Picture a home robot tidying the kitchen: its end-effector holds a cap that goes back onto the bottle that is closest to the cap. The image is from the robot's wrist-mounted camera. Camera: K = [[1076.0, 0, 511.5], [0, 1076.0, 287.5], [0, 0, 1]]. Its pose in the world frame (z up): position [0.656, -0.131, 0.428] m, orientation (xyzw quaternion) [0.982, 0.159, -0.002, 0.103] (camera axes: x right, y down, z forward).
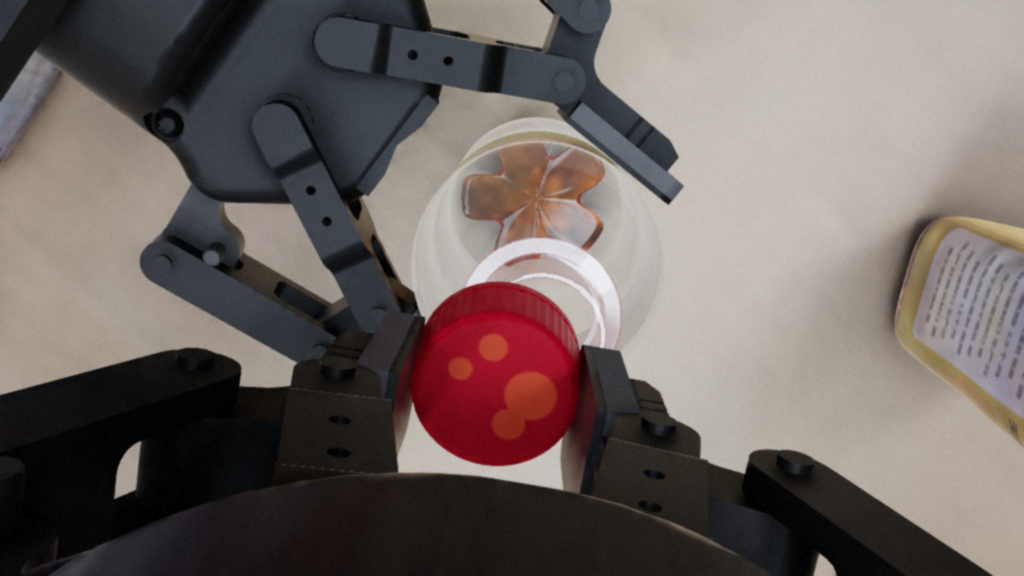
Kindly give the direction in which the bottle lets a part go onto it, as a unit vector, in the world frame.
[0.00, 0.00, -1.00]

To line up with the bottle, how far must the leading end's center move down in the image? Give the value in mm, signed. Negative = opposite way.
-3

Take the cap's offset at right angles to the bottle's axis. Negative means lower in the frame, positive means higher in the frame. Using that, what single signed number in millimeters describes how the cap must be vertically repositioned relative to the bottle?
+3 mm

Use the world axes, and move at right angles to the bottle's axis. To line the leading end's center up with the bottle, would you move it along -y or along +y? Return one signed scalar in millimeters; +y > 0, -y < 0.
5

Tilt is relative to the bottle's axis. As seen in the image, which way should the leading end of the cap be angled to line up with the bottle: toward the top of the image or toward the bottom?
bottom

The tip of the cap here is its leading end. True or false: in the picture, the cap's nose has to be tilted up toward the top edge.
False

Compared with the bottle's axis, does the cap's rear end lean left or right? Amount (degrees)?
1 deg left

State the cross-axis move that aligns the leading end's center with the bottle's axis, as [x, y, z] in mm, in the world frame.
[6.2, 4.8, 0.0]

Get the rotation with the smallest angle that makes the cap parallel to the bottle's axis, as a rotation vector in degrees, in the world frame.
[-7, -1, 0]
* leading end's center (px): (499, 357)
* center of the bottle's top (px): (540, 336)
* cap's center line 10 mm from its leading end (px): (495, 379)
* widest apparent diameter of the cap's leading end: 161 px
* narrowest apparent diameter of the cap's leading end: 148 px
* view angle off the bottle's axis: 14 deg
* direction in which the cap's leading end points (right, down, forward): [0.05, -0.32, 0.95]
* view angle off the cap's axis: 23 deg

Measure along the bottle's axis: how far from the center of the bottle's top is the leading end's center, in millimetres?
Can't tell exactly when looking along the axis: about 0 to 16 mm. A look from the side would settle it.
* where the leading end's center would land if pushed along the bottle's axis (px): (500, 349)
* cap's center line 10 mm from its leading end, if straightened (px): (496, 372)
